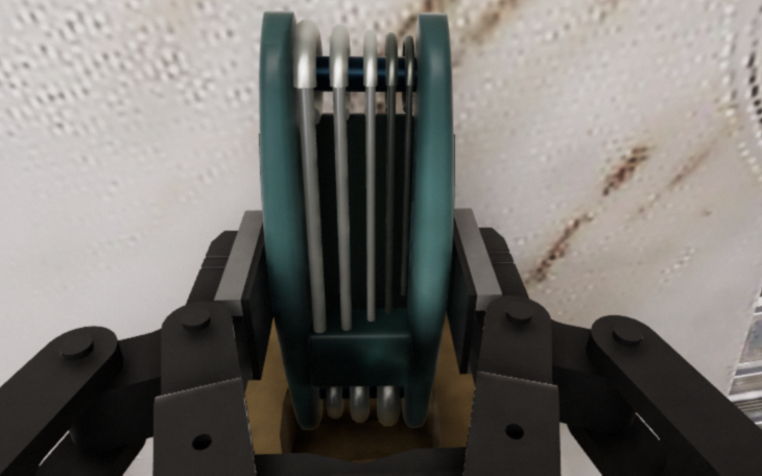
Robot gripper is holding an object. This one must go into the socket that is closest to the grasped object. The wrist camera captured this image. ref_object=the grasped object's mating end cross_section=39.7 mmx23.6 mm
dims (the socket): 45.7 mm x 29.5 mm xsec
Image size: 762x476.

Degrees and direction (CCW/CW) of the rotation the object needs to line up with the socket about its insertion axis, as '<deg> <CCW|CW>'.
2 CCW
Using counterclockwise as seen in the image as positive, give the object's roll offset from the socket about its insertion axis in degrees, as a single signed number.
-2
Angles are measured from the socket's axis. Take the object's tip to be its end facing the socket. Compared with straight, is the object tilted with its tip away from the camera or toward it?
It's tilted with its tip toward the camera.
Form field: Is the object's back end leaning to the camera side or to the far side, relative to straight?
The back end leans 4° to the far side.
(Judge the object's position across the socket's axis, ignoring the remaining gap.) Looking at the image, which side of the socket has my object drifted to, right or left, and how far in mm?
Right, 1 mm
